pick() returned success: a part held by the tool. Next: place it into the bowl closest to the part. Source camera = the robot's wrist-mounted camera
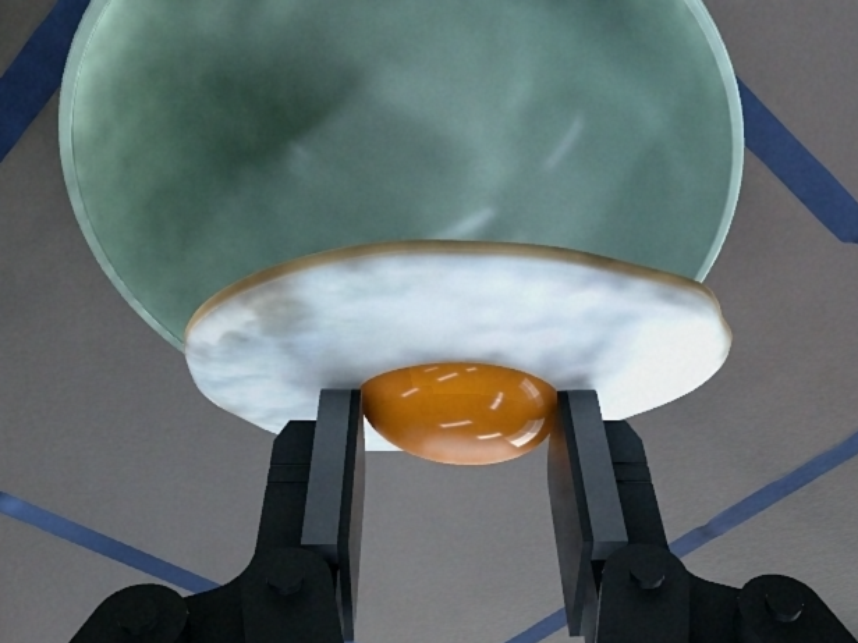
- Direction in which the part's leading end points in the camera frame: [-0.04, -0.95, 0.31]
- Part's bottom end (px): (462,353)
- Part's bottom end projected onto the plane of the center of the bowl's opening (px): (459,272)
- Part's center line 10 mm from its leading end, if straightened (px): (464,393)
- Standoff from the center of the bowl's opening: 22.9 mm
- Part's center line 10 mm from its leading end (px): (464,407)
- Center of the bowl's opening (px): (413,199)
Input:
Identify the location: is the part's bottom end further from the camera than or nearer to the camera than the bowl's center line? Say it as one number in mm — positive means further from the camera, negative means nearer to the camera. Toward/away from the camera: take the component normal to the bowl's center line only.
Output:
16.7
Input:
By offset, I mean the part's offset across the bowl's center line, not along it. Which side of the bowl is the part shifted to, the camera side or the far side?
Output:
The far side, 16.7 mm.
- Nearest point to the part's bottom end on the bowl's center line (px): (412,279)
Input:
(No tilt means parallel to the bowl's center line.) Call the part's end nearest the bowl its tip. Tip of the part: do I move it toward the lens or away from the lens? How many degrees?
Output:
Away from the lens, 27°
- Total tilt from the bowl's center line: 27 deg
